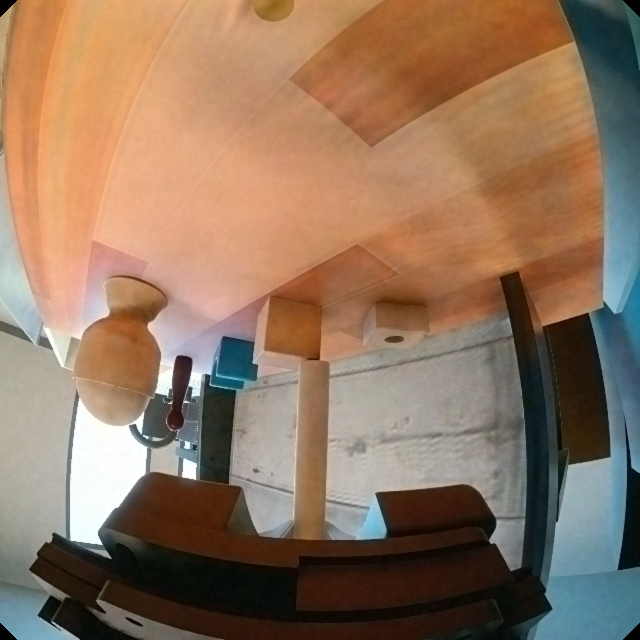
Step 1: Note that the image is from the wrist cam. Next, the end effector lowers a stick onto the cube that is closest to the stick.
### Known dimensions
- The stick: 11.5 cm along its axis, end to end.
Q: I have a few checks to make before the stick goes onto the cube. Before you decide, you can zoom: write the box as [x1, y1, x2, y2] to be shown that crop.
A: [230, 300, 460, 530]
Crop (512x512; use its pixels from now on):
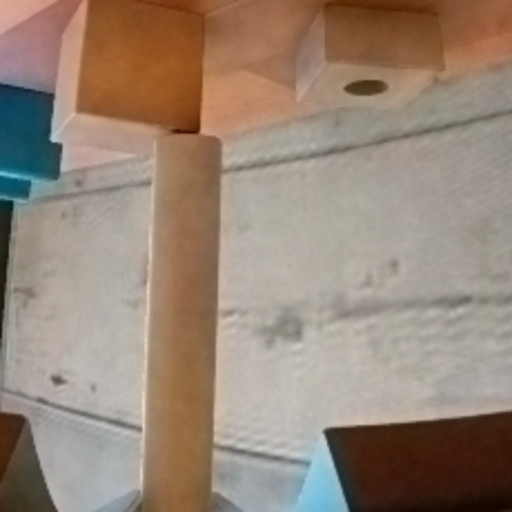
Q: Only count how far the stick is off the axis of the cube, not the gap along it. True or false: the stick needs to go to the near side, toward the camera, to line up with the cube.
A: False
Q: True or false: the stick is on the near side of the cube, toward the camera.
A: True
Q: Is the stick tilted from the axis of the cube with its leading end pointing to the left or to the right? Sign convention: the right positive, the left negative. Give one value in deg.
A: -1
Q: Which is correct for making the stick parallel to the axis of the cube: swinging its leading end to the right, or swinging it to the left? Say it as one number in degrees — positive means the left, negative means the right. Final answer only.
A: -1
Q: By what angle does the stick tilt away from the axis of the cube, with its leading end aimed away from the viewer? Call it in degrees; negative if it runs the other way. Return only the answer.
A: -4
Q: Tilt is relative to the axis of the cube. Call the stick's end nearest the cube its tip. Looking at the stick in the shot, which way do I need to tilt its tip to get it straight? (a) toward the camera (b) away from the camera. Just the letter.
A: b
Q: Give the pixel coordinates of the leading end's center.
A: [188, 139]
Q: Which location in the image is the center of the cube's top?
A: [121, 138]
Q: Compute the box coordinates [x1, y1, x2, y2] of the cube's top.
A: [48, 112, 202, 158]
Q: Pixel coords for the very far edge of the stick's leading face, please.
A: [186, 146]
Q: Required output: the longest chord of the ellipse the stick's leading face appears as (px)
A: 68 px
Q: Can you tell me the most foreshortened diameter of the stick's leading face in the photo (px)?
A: 13 px
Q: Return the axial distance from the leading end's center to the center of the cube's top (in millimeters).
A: 0.9 mm
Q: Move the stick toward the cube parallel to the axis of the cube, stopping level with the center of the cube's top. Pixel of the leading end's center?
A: [188, 136]
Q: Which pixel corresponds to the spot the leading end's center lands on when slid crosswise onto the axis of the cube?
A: [120, 142]
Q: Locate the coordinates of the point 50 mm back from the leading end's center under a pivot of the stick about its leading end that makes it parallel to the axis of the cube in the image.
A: [178, 362]
